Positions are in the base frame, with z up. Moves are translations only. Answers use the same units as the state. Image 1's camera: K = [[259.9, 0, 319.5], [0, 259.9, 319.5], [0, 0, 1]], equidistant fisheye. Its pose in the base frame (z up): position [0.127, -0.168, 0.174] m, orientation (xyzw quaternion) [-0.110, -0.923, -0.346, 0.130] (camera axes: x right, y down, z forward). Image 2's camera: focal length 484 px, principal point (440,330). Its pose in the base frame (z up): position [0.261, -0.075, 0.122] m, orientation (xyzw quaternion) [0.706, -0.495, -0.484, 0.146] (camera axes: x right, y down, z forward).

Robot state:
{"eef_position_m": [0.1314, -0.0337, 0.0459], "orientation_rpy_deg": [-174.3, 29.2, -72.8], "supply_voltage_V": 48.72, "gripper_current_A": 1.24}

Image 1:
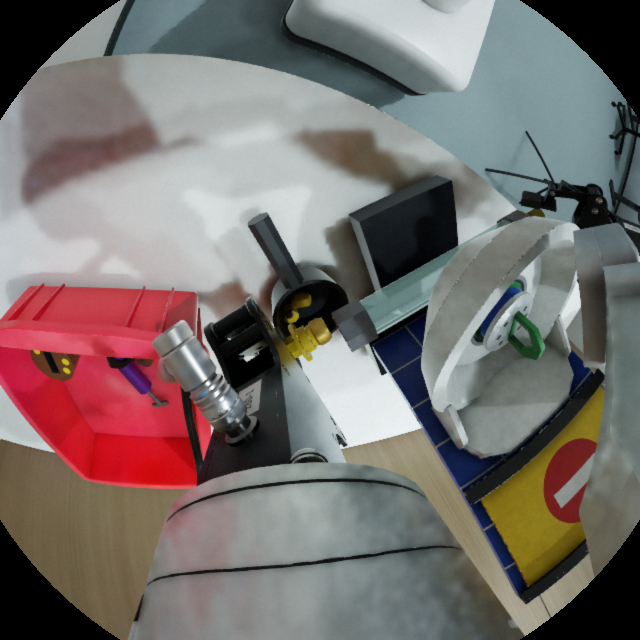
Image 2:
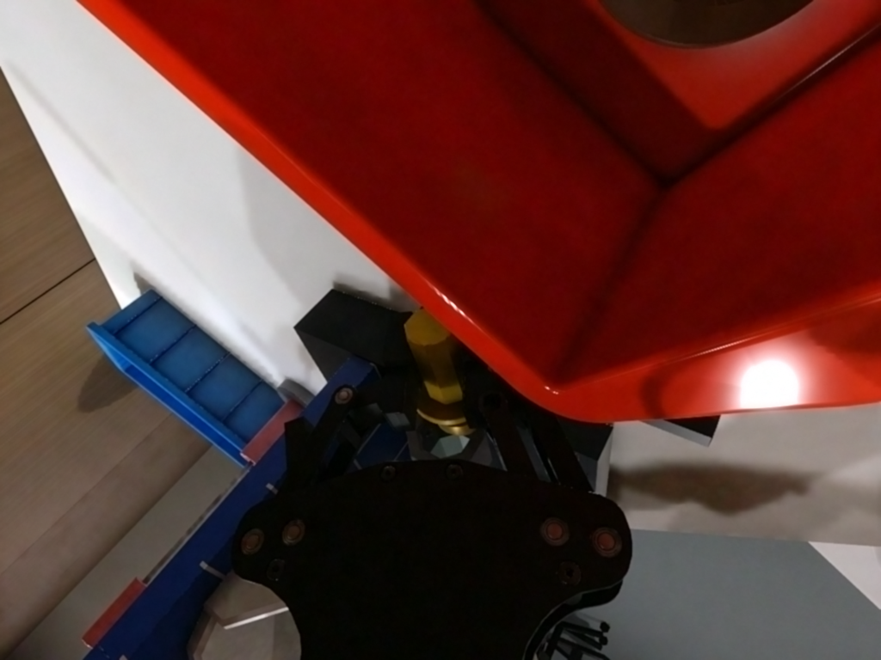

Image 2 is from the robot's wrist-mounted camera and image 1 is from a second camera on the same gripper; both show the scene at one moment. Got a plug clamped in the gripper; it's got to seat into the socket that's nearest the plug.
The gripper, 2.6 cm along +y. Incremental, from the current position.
[0.0000, 0.0260, 0.0000]
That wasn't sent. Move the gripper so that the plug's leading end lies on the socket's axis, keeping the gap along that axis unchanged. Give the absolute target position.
[0.1298, -0.0281, 0.0511]
